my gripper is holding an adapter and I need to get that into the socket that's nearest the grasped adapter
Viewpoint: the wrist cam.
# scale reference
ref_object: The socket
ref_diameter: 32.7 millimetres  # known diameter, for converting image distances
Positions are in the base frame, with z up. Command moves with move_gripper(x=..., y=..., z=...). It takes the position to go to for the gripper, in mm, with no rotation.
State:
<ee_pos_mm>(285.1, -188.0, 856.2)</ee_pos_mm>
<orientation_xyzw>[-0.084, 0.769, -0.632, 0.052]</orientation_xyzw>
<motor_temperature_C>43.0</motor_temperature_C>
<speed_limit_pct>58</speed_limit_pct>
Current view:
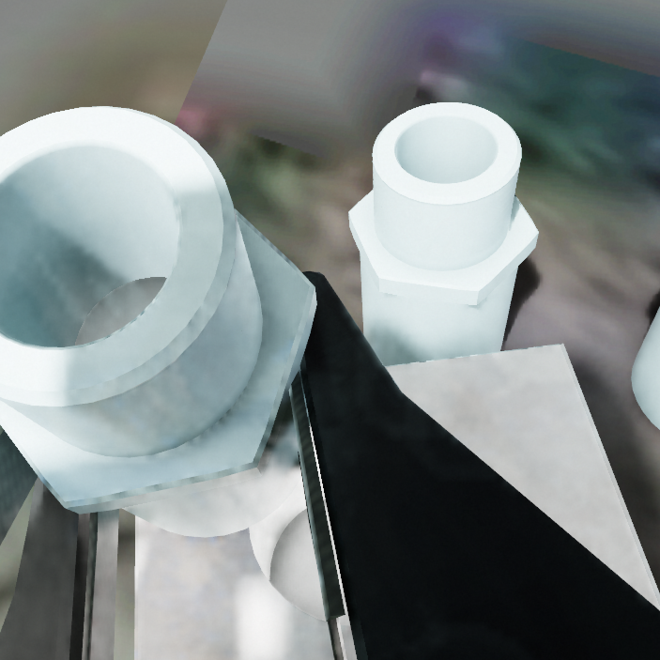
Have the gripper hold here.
move_gripper(x=285.1, y=-188.0, z=856.2)
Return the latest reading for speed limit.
58%
